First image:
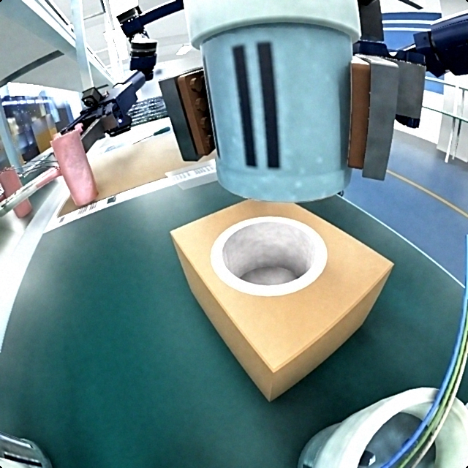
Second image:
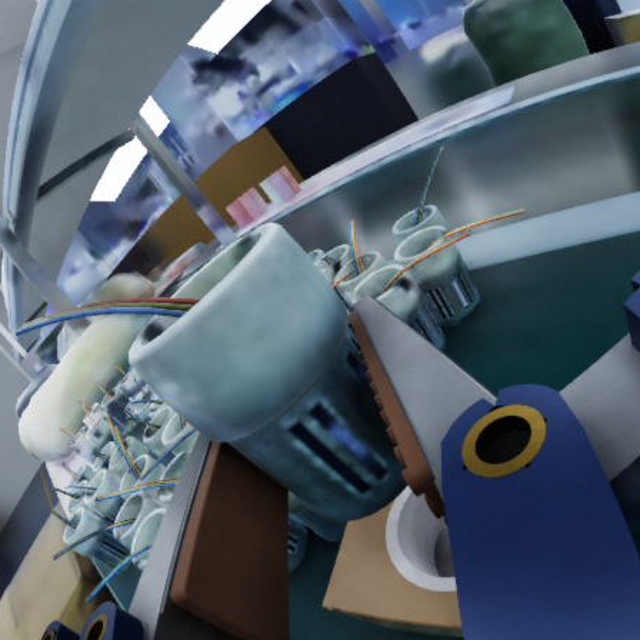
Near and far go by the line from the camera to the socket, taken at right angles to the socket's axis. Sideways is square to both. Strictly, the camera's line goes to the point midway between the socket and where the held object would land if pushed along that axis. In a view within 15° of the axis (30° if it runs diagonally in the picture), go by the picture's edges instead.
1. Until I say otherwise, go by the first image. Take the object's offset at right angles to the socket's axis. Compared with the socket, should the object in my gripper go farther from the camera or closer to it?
It should go farther from the camera.
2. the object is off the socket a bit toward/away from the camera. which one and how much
toward, 8.9 mm
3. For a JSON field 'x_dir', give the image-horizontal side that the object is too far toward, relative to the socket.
right
